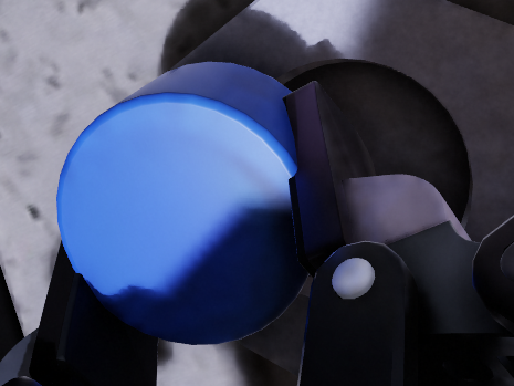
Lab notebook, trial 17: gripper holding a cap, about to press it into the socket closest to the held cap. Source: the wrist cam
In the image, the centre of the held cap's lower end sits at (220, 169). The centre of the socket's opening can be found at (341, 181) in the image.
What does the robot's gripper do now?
Swing the cap's rear end 3.1° left and 13.7° toward the top of the picture, pivoting on its leading end. Move the cap 21.7 mm right and 2.2 mm toward the bottom of the picture. Then push it straight in.
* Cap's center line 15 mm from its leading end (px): (199, 199)
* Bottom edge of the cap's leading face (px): (226, 272)
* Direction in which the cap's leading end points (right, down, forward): [0.25, -0.23, 0.94]
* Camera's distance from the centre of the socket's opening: 13.8 cm
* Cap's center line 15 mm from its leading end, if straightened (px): (193, 178)
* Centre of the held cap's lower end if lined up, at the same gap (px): (335, 186)
